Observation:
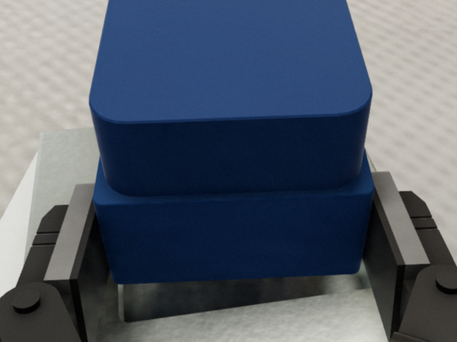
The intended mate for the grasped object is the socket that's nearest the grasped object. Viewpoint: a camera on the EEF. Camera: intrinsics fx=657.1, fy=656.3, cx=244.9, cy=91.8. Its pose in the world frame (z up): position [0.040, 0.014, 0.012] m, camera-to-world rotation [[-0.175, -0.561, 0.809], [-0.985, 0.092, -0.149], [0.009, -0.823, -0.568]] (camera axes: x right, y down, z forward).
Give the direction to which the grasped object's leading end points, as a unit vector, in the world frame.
[0.11, -0.03, -0.99]
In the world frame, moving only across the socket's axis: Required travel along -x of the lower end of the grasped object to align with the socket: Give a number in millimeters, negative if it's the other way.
3
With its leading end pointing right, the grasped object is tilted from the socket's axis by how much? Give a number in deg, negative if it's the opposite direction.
1
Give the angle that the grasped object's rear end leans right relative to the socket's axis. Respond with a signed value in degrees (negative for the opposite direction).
-1
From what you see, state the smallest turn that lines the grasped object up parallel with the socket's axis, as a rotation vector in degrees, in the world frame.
[2, 6, 0]
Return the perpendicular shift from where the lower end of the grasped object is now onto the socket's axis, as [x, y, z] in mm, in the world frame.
[-2.8, 0.0, 0.0]
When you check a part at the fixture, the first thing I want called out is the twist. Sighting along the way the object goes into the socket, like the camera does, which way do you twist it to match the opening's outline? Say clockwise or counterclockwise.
counterclockwise
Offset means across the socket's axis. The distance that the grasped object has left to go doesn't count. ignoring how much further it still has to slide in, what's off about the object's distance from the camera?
it's too far
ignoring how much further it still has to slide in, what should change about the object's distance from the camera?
make it closer
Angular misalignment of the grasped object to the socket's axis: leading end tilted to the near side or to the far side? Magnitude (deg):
6 deg to the far side
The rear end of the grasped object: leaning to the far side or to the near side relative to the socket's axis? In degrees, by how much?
6 deg to the near side
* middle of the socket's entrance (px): (234,208)
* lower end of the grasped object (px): (233,184)
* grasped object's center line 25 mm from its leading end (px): (231,121)
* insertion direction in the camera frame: [-0.01, 0.82, 0.57]
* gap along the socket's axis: 7 mm
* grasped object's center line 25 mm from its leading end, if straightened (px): (232,115)
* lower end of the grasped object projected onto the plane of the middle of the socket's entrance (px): (233,202)
